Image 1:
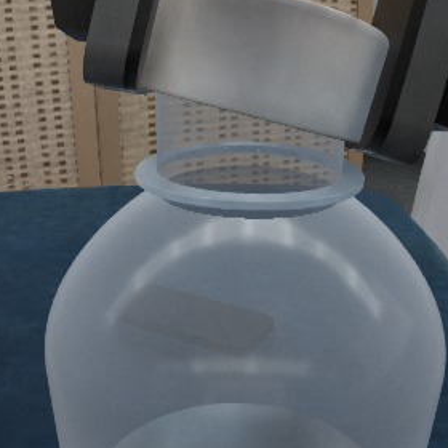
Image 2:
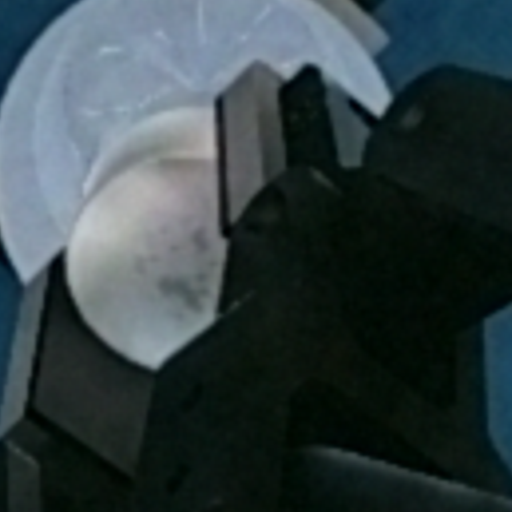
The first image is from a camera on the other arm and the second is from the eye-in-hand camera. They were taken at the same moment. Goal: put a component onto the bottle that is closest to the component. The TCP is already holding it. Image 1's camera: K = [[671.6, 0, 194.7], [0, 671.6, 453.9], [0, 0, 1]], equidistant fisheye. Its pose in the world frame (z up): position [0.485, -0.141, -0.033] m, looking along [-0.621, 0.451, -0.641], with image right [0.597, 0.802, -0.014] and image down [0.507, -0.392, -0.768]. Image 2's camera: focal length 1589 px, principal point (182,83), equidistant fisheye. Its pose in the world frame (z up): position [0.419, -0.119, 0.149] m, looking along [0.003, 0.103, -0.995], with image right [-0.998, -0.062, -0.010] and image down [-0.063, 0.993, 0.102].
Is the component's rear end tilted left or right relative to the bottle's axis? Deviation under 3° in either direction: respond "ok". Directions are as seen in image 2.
left
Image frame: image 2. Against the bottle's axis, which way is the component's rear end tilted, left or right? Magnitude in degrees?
left, 4°
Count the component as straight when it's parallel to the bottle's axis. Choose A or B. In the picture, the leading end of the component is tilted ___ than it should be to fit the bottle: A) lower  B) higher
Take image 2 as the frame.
B
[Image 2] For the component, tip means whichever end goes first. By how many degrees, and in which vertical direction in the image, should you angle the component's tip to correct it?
15° down
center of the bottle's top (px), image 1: (249,166)
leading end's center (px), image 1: (249,110)
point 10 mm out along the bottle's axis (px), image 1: (250,95)
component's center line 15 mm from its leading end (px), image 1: (278,5)
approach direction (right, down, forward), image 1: [0.01, 0.77, 0.64]
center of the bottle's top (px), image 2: (197,205)
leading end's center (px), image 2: (199,216)
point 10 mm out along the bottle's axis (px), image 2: (197,219)
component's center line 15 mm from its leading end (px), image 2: (190,271)
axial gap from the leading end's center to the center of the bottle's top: 7.8 mm
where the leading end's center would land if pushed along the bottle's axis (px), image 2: (199,205)
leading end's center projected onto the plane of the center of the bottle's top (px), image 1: (248,165)
